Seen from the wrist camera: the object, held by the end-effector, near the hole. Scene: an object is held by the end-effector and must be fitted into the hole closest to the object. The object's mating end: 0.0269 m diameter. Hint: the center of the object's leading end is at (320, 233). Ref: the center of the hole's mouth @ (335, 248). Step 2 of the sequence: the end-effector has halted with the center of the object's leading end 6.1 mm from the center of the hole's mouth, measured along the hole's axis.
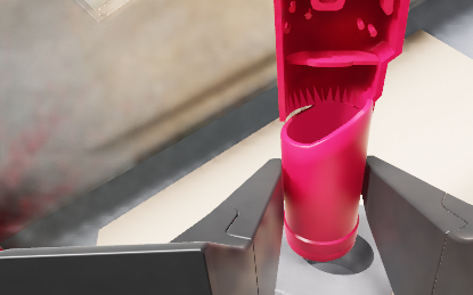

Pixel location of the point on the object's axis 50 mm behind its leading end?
(325, 114)

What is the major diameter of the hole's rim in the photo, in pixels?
77 px

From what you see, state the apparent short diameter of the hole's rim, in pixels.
46 px

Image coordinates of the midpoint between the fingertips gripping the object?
(316, 172)

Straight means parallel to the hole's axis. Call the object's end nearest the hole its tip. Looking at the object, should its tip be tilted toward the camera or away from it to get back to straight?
toward

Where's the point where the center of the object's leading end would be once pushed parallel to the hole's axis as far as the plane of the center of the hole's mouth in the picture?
(318, 246)

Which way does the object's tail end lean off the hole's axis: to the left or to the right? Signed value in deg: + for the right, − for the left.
-3

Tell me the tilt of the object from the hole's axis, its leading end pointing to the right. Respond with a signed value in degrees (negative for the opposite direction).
+3

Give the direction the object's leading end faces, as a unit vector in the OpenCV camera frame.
[0.02, 0.81, 0.59]

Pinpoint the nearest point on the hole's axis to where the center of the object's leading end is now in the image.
(337, 235)

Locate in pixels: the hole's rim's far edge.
(337, 227)
